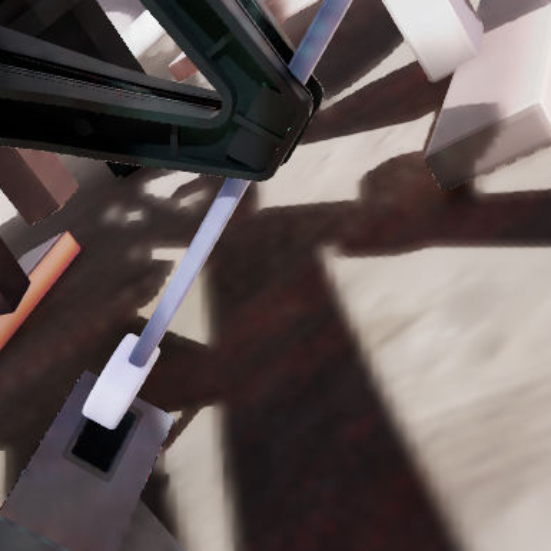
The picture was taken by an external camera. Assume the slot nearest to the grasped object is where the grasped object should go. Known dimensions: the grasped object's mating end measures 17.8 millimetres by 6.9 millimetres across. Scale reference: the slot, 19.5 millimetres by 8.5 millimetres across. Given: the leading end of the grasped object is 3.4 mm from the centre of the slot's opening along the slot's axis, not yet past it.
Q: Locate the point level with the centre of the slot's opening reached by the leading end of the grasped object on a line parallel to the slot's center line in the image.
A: [95, 428]
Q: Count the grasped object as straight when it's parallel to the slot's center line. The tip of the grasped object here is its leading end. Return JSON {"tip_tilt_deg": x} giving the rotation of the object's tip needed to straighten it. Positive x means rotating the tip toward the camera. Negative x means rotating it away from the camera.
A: {"tip_tilt_deg": -7}
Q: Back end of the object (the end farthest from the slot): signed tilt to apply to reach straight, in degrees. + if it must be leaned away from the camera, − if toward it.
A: -7°
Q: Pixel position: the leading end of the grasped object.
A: [102, 416]
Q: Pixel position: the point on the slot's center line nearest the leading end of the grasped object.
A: [110, 421]
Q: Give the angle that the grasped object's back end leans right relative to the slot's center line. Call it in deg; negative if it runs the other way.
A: 1
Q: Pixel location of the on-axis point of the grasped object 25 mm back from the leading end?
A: [157, 315]
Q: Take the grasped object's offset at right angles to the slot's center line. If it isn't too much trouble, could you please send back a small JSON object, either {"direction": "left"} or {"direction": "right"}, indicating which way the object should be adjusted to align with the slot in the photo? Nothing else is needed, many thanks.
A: {"direction": "right"}
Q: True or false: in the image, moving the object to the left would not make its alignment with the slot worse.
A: False
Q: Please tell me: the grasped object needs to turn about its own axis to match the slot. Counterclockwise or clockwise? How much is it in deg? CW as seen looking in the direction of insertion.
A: 3° counterclockwise
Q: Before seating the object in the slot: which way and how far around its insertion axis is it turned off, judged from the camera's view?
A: clockwise 3°
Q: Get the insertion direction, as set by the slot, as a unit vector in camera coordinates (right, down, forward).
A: [-0.45, 0.64, 0.62]
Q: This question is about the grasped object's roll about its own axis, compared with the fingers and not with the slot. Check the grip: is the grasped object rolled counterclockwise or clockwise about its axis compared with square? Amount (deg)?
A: 1° clockwise
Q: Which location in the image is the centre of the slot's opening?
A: [104, 433]
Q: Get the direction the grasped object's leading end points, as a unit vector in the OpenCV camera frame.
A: [-0.48, 0.70, 0.53]
